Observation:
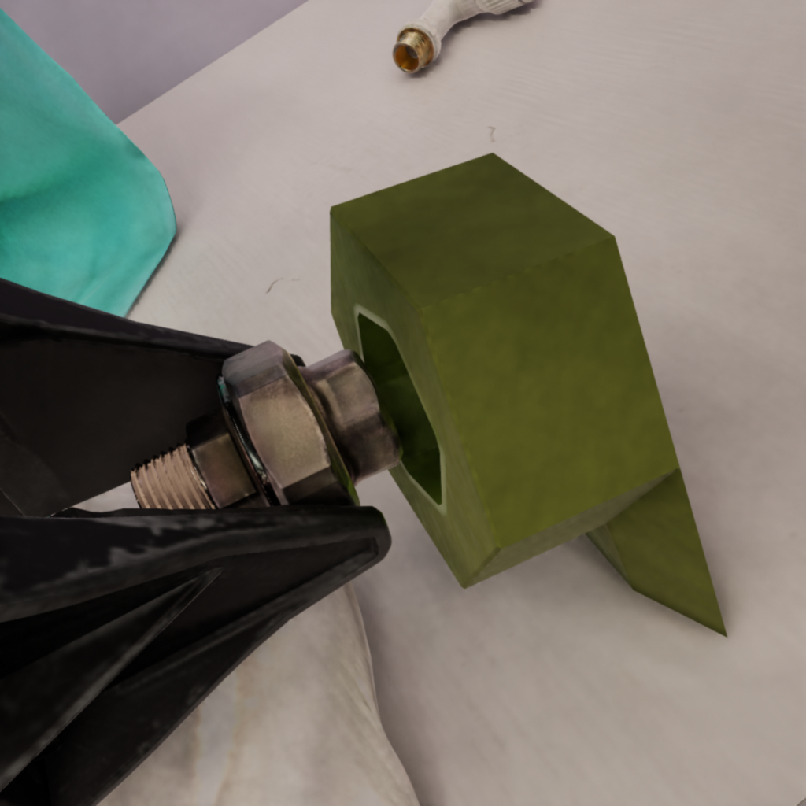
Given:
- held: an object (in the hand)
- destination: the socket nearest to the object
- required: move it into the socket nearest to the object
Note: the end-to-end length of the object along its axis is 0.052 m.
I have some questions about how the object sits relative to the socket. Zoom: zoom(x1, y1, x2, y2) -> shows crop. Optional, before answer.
zoom(0, 160, 470, 630)
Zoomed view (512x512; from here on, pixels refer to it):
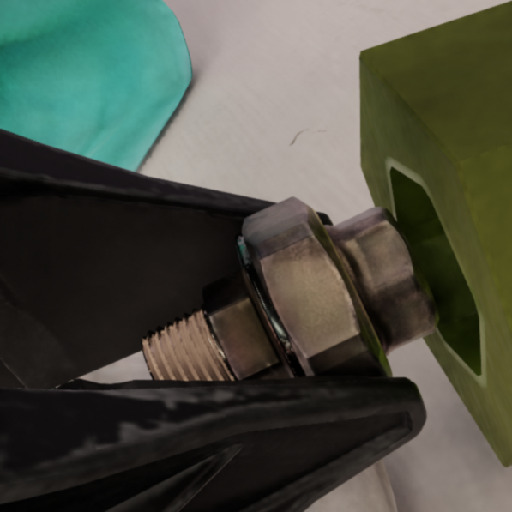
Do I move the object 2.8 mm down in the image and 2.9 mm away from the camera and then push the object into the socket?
Not yet. Tilt the object's tail end 4° up in the image and 5° toward the camera, pivoting on its leading end. Then make that move, and push it straight in.
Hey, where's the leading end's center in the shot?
[411, 264]
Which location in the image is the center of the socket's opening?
[434, 270]
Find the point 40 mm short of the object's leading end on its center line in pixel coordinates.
[221, 354]
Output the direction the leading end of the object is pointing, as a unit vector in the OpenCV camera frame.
[0.89, -0.43, 0.13]
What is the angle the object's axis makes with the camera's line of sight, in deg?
84°
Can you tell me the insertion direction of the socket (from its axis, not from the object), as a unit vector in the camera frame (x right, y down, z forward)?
[0.91, -0.36, 0.22]
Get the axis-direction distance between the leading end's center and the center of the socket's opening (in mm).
4.4 mm
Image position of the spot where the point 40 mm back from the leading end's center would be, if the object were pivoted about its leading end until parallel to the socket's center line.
[214, 342]
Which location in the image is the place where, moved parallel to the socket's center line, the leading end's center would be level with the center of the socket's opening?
[432, 256]
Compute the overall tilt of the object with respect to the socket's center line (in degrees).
6°
